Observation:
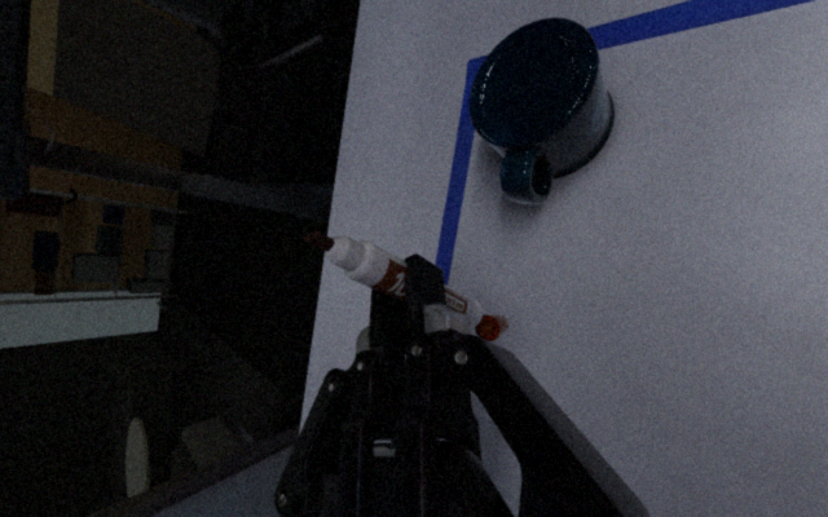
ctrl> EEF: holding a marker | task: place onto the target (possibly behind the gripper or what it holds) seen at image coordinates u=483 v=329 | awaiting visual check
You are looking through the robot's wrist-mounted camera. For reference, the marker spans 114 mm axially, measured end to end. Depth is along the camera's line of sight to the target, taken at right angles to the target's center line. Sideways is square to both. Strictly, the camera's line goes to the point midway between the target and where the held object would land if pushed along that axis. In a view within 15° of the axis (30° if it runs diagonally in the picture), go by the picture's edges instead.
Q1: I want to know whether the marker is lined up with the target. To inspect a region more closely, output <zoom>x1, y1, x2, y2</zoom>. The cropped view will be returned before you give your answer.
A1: <zoom>420, 240, 550, 370</zoom>
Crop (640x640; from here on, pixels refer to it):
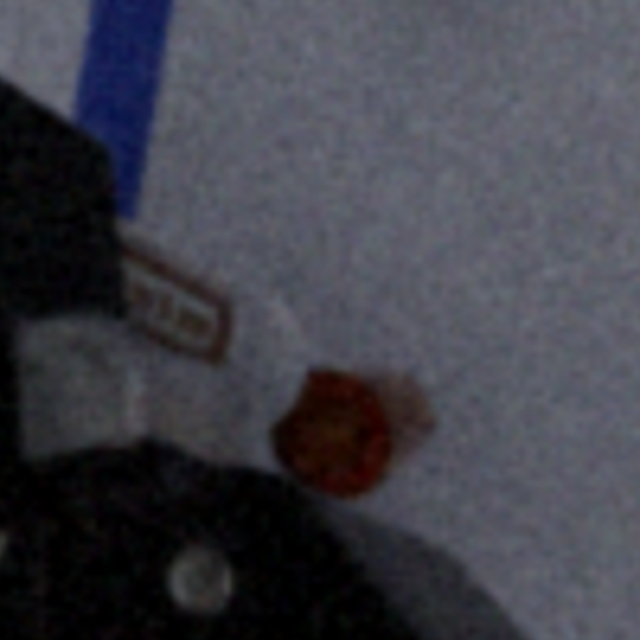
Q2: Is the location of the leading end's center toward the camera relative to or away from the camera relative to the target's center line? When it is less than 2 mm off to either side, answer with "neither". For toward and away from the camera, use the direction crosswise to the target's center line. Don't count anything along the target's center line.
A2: Toward
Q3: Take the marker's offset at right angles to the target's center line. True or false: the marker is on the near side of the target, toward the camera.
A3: True
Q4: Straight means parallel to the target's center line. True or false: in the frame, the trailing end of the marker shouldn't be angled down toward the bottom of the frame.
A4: False
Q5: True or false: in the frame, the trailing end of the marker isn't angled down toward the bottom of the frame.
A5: True
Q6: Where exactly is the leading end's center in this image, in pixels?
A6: [243, 365]
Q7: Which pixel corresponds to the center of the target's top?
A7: [312, 440]
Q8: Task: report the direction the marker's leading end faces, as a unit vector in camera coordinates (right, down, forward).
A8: [0.63, 0.38, 0.68]
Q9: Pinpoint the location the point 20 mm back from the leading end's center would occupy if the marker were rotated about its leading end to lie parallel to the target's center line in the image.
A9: [161, 382]
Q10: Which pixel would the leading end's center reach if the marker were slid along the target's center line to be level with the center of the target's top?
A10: [336, 345]
